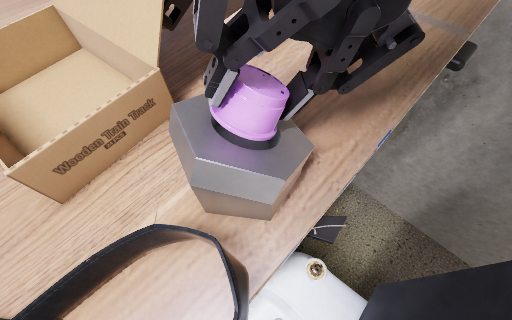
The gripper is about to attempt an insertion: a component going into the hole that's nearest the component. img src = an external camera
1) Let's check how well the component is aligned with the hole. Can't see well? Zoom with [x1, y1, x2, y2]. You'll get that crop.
[160, 50, 300, 190]
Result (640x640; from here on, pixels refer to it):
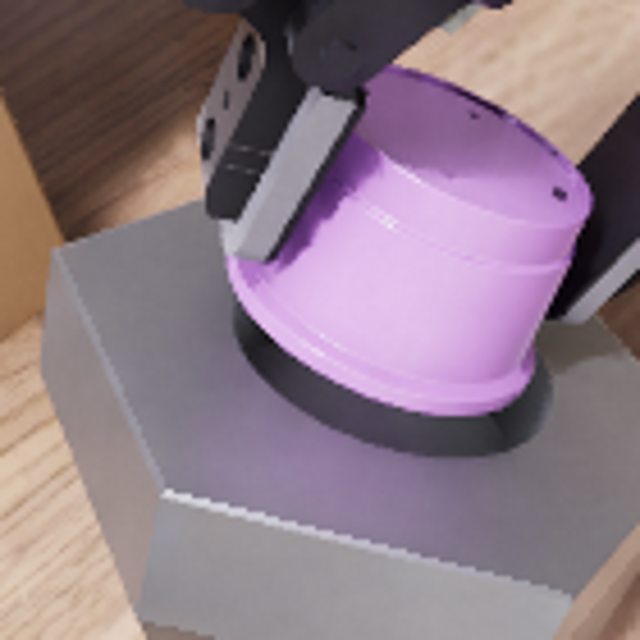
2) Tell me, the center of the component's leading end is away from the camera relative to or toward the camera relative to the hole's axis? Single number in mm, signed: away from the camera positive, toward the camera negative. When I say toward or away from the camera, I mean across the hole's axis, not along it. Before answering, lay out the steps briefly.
Leading end at (383, 307), hole at (398, 347)
Gap along the axis ≈ 5.0 mm
Pushed straight in, it lands at (376, 330)
Its miss has a component of 8.3 px away from the camera
Scale that way ≈ 2.93 px/mm
Offset = 8.3 / 2.93 = 2.8 mm
Answer: 2.8
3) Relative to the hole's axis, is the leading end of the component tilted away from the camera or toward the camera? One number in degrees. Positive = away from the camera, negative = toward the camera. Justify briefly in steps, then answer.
If it were straight, the component would be seen about 60° from end-on
It's seen about 61° from end-on
Its rear end leans 61 - 60 = 1° away from the camera, so its leading end points toward the camera
Answer: -1
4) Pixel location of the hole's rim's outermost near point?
(367, 442)
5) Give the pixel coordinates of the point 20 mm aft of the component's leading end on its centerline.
(428, 213)
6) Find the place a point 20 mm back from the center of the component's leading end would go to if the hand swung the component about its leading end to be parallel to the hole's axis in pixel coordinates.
(416, 209)
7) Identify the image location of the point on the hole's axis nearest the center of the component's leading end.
(406, 324)
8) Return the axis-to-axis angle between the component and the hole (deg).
6
